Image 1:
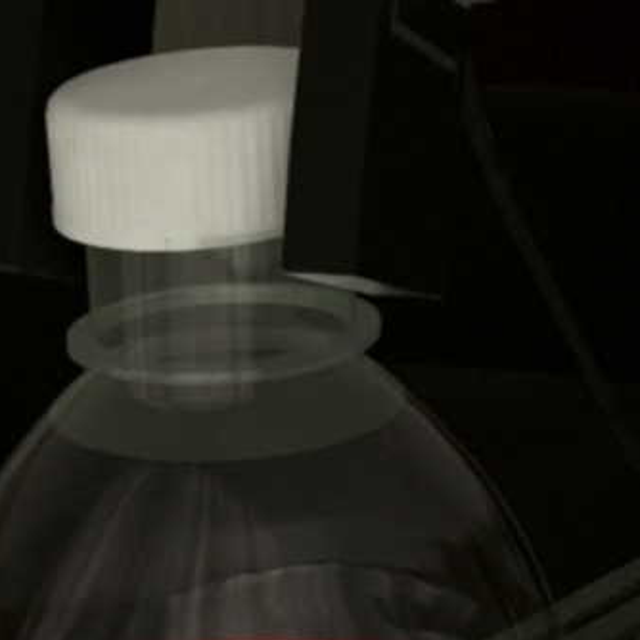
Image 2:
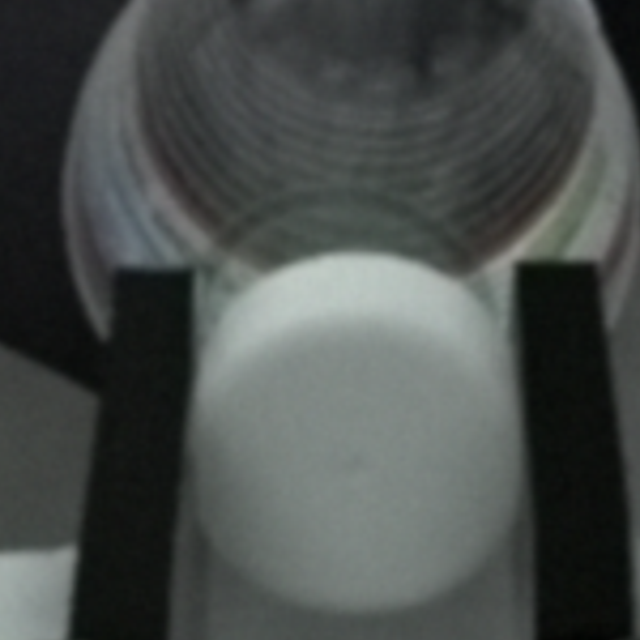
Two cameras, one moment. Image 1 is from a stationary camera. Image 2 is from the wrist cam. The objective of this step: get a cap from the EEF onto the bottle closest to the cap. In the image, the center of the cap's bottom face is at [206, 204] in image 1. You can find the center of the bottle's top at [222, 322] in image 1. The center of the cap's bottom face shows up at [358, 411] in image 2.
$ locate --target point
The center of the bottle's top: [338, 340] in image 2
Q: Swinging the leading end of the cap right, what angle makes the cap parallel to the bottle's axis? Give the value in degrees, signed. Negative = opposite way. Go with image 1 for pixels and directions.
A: -1

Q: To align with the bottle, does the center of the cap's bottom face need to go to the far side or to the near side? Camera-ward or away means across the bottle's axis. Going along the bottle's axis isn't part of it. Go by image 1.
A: Near side

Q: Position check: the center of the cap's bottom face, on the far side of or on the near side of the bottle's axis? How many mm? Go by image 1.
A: Far side, 2.4 mm

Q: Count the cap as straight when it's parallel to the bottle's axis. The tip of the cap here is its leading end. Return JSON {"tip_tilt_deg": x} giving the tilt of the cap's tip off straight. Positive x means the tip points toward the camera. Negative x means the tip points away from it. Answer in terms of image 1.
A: {"tip_tilt_deg": -2}
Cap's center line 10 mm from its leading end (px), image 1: [197, 93]
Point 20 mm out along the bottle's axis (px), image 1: [211, 101]
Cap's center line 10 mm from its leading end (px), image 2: [356, 465]
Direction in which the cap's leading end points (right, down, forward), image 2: [-0.10, -0.30, 0.95]
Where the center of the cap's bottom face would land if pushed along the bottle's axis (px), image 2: [360, 357]
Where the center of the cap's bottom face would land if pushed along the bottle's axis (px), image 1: [212, 315]

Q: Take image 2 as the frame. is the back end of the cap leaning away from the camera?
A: no

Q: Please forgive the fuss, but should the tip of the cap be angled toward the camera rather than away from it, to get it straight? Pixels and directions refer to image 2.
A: Yes
